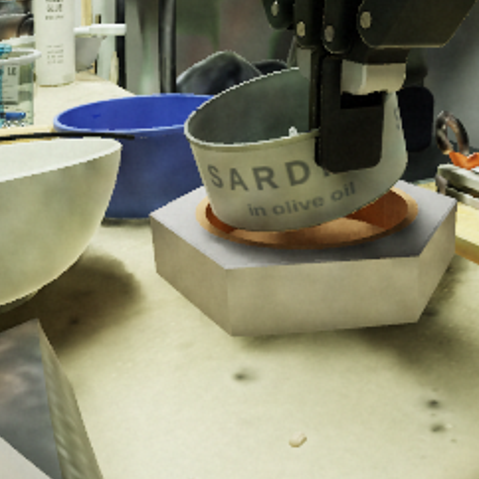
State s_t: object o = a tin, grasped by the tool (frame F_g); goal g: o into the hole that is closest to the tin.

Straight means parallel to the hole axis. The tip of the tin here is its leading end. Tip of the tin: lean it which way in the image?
Left
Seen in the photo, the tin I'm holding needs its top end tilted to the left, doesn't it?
No
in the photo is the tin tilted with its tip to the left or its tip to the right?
right
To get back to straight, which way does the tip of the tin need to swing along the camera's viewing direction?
Toward the camera
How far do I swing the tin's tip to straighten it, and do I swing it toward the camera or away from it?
9°, toward the camera
